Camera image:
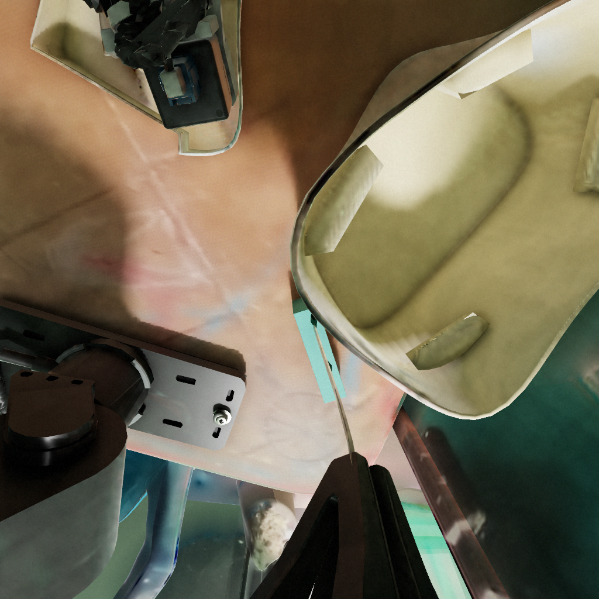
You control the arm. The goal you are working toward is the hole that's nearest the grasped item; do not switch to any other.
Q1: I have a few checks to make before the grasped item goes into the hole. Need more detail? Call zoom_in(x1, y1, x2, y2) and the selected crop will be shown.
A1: zoom_in(260, 280, 360, 380)
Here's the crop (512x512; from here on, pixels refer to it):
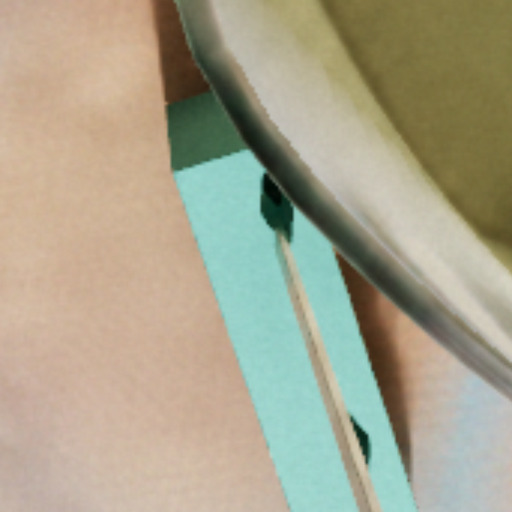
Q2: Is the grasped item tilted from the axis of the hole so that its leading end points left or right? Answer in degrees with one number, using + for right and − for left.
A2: -1
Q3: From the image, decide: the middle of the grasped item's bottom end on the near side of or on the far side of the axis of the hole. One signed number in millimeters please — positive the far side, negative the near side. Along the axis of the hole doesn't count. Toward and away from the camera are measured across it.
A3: 4.9
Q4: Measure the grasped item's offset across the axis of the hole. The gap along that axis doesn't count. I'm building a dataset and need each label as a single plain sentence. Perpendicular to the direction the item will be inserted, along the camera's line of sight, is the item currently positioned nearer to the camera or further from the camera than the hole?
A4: It is positioned further from the camera.
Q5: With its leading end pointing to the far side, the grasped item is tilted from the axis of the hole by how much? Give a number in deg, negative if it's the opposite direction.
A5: 1
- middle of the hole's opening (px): (276, 209)
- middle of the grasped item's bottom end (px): (281, 246)
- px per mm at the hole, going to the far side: 6.9
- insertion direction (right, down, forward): [-0.05, -0.29, 0.96]
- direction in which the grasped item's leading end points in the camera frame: [-0.06, -0.26, 0.96]
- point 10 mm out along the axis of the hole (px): (283, 235)
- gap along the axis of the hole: 1.0 mm
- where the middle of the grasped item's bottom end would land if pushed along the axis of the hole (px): (280, 243)
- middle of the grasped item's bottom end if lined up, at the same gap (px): (277, 212)
